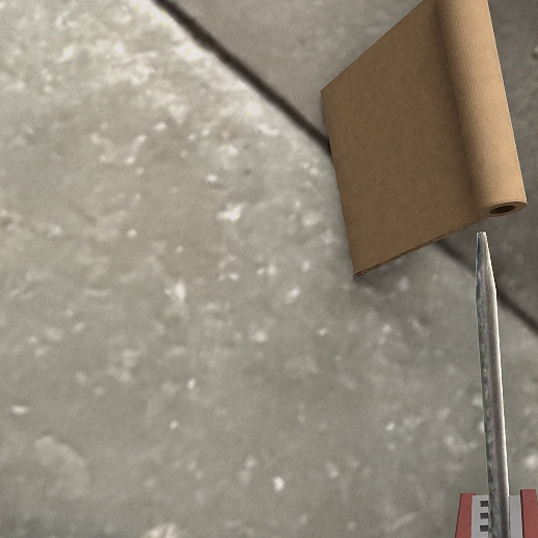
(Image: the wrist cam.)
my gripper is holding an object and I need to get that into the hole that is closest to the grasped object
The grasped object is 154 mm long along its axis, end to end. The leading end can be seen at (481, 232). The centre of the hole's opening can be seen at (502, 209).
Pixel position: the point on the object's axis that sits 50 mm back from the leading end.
(494, 432)

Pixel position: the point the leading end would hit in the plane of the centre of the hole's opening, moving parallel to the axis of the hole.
(478, 214)

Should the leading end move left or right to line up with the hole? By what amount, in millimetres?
right, 6.0 mm

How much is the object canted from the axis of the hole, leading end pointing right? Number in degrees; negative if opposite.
+7

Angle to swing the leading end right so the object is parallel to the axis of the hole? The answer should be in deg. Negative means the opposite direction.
-7

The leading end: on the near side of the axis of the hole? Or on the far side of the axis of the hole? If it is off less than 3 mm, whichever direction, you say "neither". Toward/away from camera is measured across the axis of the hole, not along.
neither

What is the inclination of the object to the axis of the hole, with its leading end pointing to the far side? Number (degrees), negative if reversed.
-15

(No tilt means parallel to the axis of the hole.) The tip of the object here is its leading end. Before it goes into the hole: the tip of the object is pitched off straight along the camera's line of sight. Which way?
Toward the lens

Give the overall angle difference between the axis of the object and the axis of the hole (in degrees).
17°
